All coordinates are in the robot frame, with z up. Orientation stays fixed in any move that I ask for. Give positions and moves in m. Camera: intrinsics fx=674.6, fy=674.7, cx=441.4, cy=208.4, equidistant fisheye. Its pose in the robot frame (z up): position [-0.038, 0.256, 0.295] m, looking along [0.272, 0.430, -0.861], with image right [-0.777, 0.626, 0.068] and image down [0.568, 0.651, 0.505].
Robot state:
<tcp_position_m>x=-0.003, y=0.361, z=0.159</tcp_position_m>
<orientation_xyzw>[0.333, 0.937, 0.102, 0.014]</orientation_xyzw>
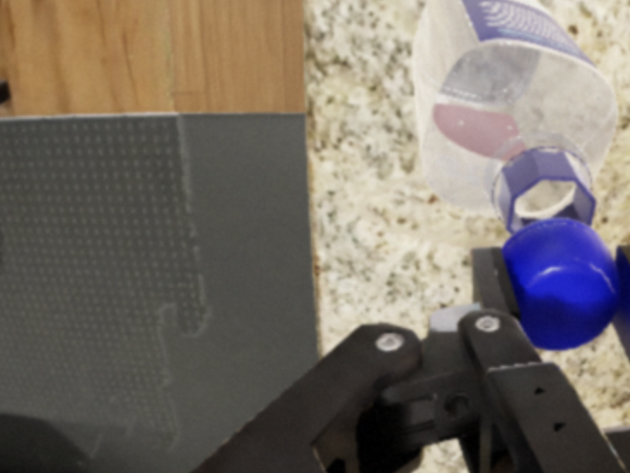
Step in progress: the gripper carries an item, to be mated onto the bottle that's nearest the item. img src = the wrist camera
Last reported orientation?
[0.333, 0.937, 0.102, 0.014]
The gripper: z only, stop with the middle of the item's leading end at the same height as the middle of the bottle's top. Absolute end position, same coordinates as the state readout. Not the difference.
x=-0.003, y=0.361, z=0.145
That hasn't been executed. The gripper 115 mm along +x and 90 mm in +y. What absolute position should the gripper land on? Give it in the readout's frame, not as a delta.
x=0.112, y=0.451, z=0.159
